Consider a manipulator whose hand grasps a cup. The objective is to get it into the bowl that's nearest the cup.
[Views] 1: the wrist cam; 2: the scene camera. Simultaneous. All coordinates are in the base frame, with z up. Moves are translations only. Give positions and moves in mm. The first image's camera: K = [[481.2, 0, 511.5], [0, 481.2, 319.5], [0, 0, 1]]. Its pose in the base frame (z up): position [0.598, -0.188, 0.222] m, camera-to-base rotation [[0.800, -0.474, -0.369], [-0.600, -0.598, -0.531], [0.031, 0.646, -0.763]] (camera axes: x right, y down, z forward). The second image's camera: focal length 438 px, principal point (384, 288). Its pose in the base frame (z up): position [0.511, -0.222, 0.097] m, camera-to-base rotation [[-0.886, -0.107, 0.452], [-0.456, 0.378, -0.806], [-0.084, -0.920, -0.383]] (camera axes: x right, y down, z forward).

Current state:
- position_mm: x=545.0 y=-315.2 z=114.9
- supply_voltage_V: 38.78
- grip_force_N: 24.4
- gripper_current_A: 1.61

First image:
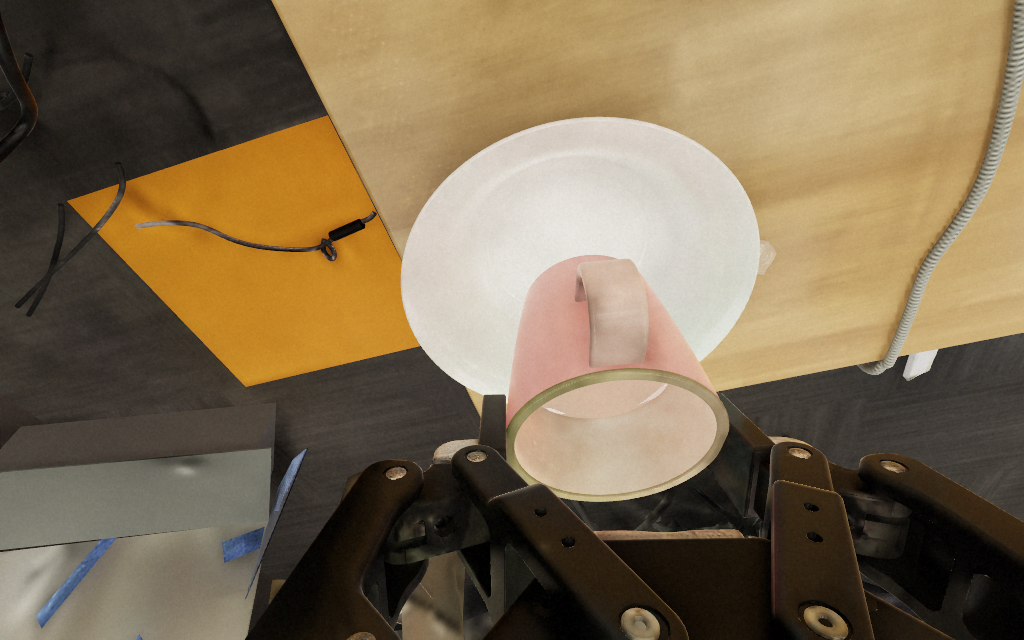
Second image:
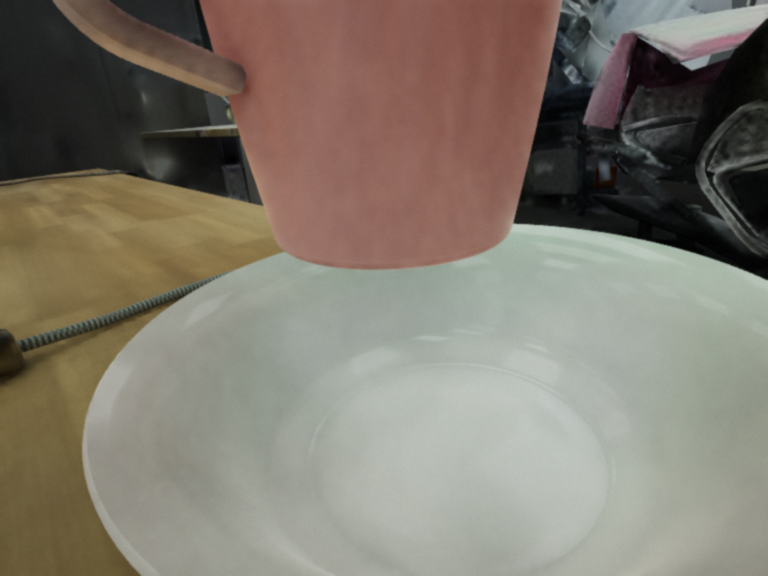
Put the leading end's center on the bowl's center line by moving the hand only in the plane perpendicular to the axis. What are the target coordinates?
x=537.4 y=-327.5 z=114.9
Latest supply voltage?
38.78 V
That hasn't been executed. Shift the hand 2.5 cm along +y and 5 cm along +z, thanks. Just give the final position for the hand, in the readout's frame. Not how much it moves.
x=545.0 y=-290.2 z=164.9
